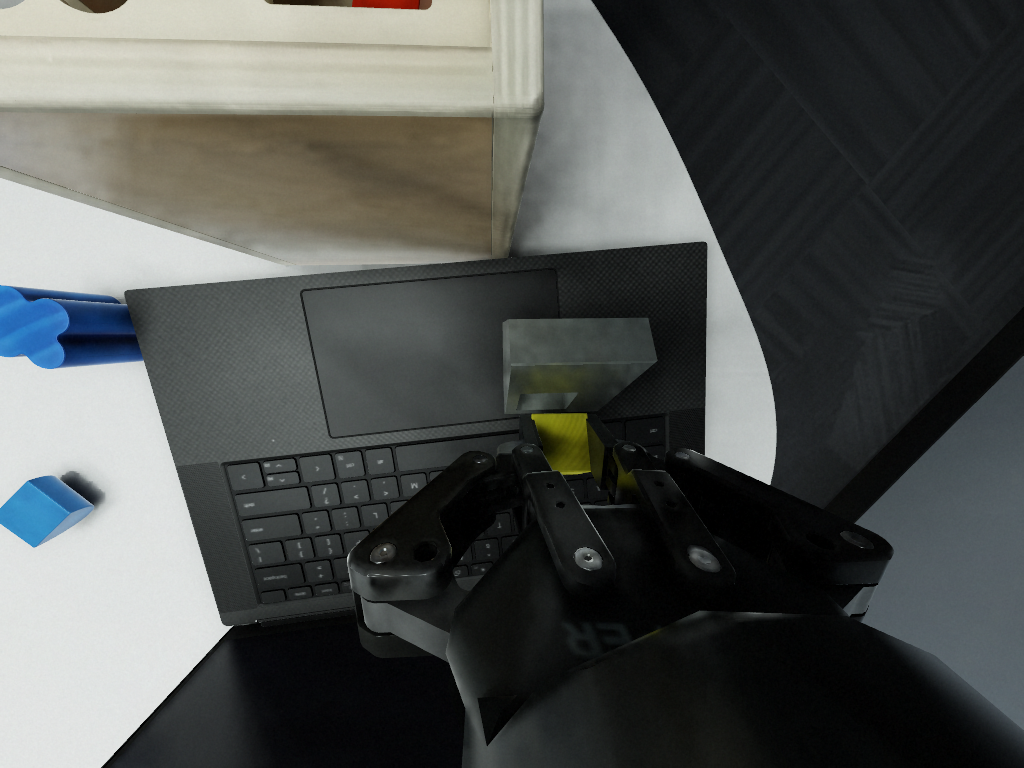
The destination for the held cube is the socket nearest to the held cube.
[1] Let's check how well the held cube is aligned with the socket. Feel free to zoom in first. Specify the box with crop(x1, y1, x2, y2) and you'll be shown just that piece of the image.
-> crop(500, 370, 620, 490)
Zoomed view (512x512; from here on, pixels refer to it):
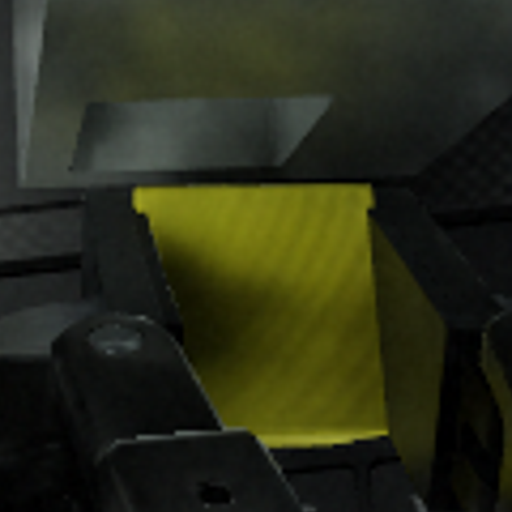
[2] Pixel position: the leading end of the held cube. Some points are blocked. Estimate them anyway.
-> (232, 210)
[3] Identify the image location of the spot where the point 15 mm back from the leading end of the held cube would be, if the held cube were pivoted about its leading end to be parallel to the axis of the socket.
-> (243, 325)
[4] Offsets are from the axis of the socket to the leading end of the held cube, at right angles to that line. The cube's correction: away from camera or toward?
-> Toward the camera.
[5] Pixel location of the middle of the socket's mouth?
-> (192, 137)
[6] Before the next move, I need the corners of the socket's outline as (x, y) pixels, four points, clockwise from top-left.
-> (86, 102), (337, 95), (280, 166), (68, 172)
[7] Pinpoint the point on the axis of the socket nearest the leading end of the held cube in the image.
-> (198, 203)
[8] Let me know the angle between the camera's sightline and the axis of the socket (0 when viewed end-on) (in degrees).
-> 74
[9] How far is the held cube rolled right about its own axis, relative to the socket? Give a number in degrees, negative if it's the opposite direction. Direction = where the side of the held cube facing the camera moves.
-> -1
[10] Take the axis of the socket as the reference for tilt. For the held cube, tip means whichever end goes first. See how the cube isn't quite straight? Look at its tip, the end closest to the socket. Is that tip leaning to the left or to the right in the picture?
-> Right
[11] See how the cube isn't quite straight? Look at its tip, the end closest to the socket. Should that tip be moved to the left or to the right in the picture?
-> Left
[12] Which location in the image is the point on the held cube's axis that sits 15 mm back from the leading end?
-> (239, 326)
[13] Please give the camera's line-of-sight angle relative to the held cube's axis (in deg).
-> 78
